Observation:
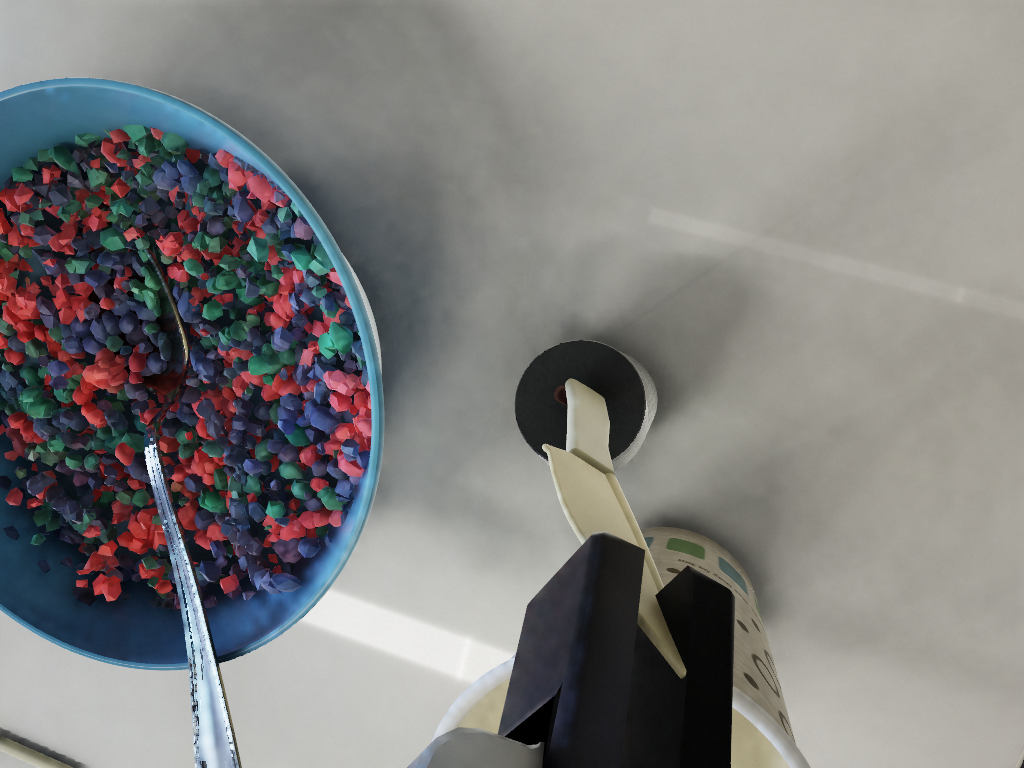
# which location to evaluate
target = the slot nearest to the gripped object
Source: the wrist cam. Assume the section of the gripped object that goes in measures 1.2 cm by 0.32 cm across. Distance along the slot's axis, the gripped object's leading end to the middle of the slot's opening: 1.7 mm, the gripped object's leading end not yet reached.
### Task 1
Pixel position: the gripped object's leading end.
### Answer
(584, 390)

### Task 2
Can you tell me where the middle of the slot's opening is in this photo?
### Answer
(579, 402)

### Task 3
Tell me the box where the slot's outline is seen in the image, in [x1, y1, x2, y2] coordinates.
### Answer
[557, 388, 600, 417]

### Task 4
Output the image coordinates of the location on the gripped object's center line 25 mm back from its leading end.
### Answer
(590, 410)

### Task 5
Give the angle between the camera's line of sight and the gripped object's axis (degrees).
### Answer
12

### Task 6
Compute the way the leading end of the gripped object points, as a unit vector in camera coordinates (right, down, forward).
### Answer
[0.03, -0.18, 0.98]

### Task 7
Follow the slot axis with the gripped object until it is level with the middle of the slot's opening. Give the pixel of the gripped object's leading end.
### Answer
(585, 392)

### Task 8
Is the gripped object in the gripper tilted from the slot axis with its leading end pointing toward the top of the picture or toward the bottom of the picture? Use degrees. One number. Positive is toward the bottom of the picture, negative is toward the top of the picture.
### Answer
-24

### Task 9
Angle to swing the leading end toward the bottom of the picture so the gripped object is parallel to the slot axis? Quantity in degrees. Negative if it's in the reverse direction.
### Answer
+24

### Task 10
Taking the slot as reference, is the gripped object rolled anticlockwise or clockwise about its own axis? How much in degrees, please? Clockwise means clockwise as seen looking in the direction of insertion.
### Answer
6 deg clockwise

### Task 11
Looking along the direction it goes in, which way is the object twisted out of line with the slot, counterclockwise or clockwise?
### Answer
It's twisted 6° clockwise out of line.

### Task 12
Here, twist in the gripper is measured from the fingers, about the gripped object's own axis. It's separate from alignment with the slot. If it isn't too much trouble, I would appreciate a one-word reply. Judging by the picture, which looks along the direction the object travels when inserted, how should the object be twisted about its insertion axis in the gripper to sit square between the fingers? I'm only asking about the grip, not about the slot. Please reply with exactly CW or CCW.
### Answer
CCW

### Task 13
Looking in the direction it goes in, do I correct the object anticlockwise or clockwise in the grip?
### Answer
anticlockwise

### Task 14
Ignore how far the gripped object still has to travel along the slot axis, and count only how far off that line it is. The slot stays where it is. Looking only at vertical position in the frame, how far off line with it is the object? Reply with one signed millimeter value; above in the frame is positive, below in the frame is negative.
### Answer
+3 mm

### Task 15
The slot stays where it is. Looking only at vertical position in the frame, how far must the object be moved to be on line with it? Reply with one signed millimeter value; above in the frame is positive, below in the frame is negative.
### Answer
-3 mm

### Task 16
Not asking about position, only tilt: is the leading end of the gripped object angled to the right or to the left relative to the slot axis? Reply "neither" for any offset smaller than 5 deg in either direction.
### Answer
Left

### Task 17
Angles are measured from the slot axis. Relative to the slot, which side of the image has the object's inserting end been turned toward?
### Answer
Left

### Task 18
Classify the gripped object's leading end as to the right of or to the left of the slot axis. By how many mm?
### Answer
2 mm right

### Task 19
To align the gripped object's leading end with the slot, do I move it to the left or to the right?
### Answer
Left
